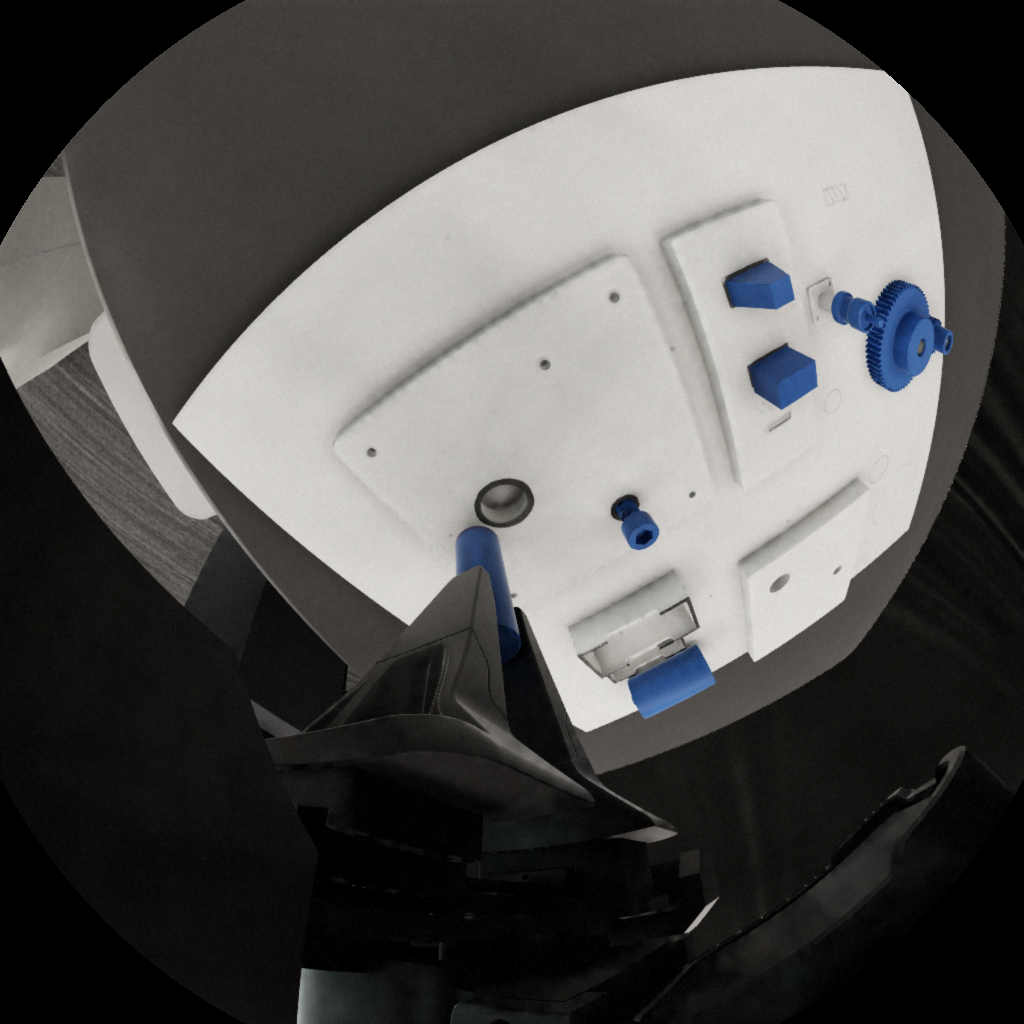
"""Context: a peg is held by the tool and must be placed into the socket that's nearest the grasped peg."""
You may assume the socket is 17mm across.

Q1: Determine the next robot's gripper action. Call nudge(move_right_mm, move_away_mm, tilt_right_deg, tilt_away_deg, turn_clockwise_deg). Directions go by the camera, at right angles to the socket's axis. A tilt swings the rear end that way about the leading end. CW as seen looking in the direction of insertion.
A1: nudge(12.4, -8.8, 0, 9, 0)
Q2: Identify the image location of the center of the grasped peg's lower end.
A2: [477, 544]
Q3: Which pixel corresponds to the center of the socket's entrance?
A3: [504, 504]
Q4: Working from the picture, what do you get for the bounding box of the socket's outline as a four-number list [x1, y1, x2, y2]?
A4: [481, 484, 527, 523]
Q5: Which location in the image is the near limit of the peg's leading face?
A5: [472, 525]
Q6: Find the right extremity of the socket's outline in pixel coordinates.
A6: [527, 500]
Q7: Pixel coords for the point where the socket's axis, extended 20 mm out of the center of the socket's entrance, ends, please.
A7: [513, 540]
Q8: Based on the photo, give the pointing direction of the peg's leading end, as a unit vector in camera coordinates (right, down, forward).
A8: [-0.14, -0.46, 0.87]
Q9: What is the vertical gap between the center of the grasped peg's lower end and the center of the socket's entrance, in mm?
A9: 8.4
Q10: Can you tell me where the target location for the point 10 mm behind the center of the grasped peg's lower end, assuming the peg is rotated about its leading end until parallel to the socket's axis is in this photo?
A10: [480, 563]
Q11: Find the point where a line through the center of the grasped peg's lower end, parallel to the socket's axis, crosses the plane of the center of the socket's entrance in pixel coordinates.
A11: [475, 529]
